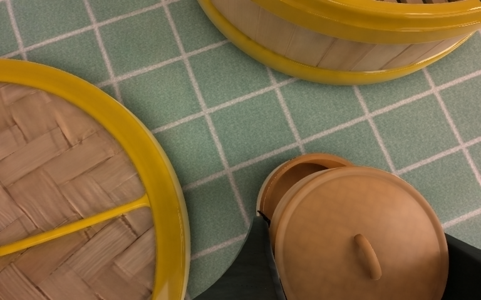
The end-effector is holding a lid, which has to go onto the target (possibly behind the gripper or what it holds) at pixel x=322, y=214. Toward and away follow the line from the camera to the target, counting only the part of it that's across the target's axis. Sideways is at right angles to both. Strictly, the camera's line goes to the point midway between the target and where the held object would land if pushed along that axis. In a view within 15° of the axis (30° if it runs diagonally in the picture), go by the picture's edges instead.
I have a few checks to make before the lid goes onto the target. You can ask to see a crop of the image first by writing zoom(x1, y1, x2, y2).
zoom(210, 30, 480, 300)
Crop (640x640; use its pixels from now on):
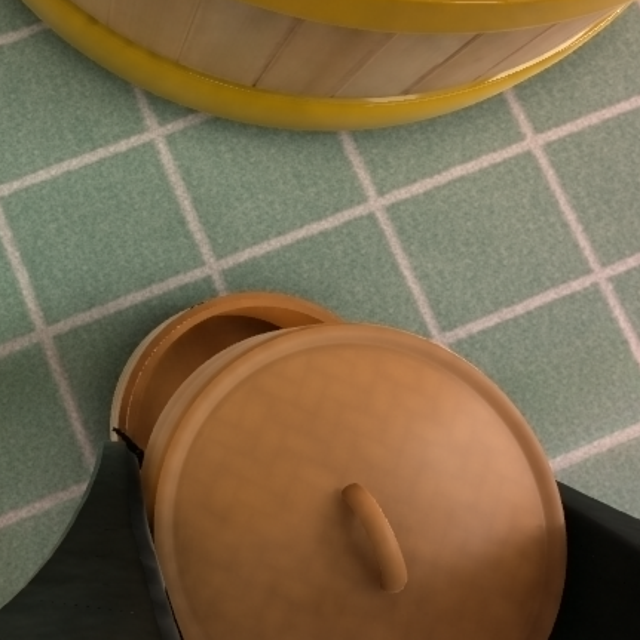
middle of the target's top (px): [266, 437]
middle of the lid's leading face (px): [314, 503]
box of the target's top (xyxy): [126, 298, 406, 584]
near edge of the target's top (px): [137, 378]
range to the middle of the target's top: 14.0 cm
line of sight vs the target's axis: 18.9°
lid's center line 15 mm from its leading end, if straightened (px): [353, 525]
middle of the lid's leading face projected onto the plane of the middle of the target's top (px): [276, 482]
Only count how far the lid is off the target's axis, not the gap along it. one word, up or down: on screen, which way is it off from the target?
down
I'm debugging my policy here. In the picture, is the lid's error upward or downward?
Downward
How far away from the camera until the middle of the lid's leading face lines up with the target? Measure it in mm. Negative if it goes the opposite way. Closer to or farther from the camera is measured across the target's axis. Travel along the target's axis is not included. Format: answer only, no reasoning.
-5.3
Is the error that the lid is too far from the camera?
Yes
